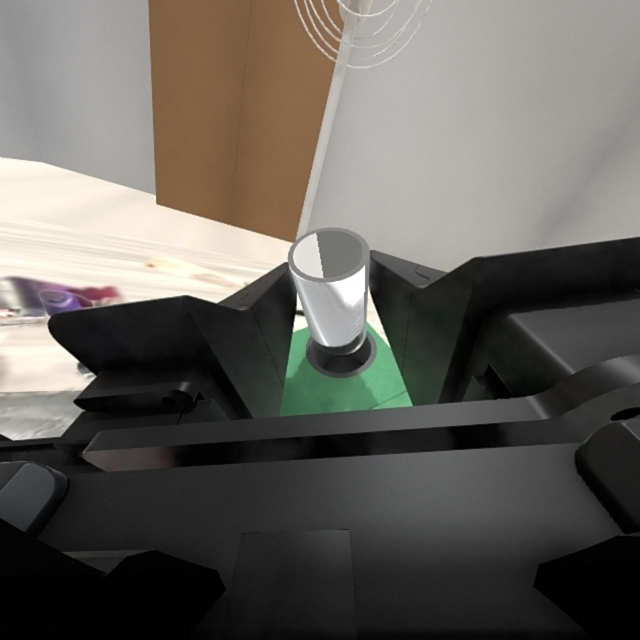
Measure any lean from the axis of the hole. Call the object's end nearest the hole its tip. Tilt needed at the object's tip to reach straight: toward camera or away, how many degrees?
Toward, 11°

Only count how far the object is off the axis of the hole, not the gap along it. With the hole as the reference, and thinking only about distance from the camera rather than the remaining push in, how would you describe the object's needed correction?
Closer to the camera

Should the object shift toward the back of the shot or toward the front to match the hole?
Toward the front

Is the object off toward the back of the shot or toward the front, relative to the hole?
Toward the back
